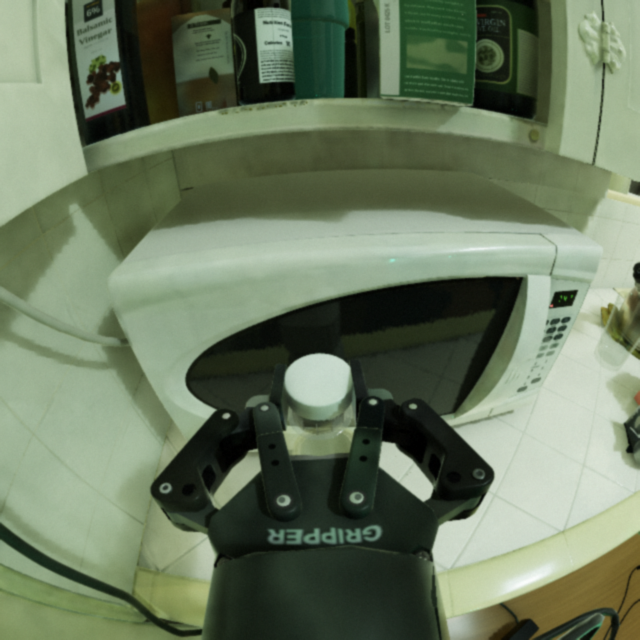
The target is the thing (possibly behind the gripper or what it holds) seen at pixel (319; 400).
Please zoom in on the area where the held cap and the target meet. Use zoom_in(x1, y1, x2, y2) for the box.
zoom_in(250, 330, 360, 440)
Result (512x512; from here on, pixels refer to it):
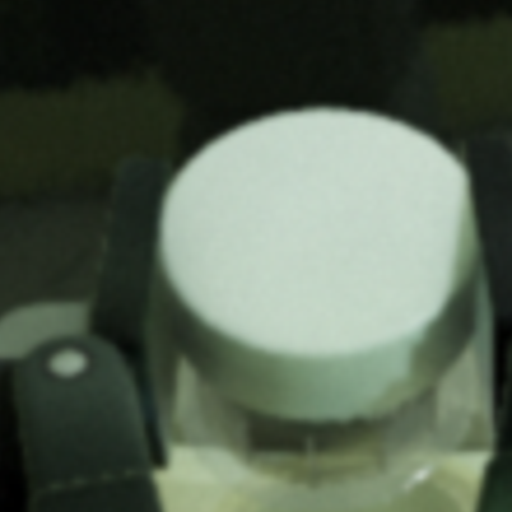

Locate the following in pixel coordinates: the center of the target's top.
[321, 330]

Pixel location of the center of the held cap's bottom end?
[323, 291]

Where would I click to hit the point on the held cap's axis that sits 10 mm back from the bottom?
[320, 240]

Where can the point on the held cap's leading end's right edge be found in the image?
[480, 278]

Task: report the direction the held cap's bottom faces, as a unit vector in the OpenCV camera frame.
[0.04, 0.79, 0.62]

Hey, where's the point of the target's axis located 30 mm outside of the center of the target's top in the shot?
[308, 165]

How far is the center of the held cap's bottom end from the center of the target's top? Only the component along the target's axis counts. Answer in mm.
2.0 mm

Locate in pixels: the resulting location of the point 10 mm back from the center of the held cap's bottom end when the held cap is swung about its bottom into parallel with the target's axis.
[319, 239]

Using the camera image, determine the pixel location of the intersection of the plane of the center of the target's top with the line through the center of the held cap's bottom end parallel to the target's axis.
[324, 300]

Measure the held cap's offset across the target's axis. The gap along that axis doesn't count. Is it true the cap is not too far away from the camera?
No

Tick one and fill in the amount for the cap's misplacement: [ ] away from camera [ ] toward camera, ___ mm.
Away from camera, 4.8 mm
